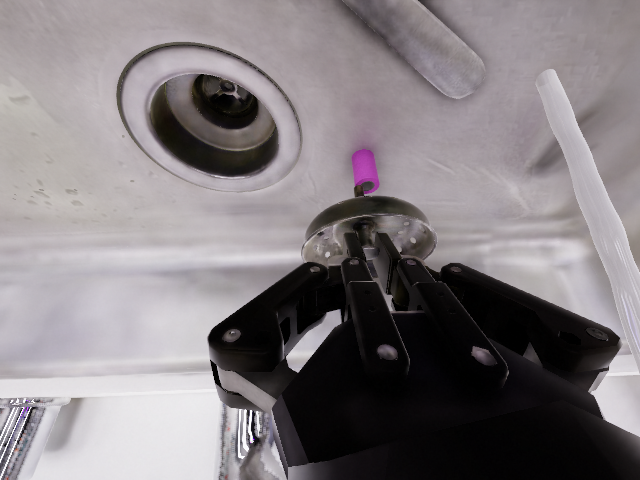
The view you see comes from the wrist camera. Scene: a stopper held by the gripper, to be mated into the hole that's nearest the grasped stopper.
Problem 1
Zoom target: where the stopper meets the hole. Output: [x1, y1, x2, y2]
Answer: [320, 150, 420, 250]
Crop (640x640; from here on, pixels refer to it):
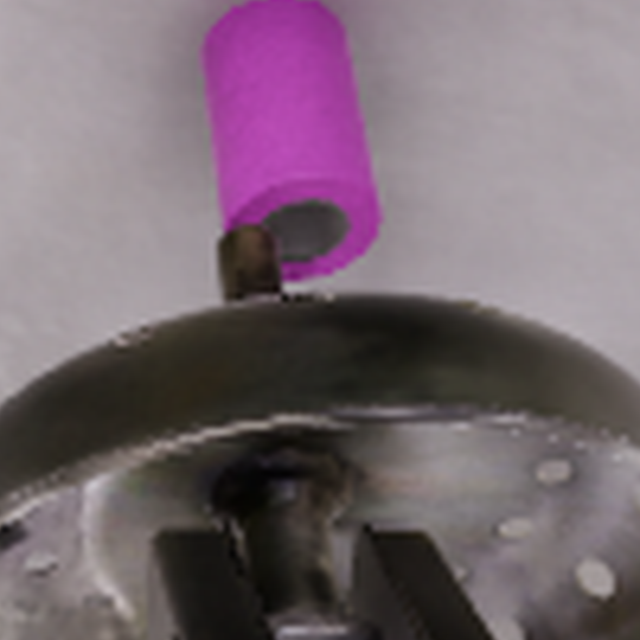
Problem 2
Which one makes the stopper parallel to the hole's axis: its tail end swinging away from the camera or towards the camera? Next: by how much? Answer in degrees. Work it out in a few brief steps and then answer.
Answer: If it were straight, the stopper would be seen about 50° from end-on
It's seen about 49° from end-on
Its tail end leans 50 - 49 = 1° towards the camera, so its leading end points away from the camera
So: 1 degree away
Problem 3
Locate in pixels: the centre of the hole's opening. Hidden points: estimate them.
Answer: (302, 231)
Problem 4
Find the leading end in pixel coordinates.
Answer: (245, 239)
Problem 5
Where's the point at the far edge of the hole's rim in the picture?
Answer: (306, 257)
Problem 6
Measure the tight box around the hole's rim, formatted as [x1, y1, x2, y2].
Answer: [261, 203, 344, 258]
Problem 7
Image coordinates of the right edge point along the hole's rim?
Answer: (344, 223)
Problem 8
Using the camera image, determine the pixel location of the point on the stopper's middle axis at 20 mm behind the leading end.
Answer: (265, 388)
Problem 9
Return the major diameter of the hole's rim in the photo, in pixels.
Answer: 84
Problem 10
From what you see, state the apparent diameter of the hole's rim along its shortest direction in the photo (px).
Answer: 53
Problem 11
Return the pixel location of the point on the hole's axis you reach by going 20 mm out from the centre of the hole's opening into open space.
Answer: (326, 380)
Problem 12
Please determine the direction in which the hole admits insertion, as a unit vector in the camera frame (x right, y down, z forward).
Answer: [-0.04, -0.87, 0.50]
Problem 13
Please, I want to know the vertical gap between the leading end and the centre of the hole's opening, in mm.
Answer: 1.1
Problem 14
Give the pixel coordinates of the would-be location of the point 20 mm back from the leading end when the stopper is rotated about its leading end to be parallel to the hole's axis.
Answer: (266, 389)
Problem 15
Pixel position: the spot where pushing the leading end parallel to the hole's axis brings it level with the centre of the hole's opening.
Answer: (244, 231)
